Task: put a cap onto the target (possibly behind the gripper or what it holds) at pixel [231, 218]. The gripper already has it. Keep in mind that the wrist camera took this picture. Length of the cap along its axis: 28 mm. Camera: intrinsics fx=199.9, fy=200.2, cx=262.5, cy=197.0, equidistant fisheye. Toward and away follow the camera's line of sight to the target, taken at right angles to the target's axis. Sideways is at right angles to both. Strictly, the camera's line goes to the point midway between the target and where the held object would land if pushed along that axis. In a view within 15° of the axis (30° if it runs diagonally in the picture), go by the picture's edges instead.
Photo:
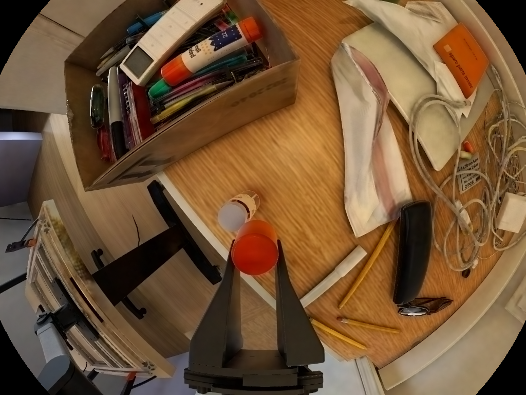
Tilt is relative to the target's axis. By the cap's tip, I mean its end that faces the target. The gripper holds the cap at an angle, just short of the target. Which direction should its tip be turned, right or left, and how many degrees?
Right, 5 degrees
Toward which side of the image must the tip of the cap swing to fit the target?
Right
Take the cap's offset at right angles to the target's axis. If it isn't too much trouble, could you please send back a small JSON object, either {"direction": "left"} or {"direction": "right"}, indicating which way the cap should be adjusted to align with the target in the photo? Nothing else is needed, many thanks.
{"direction": "left"}
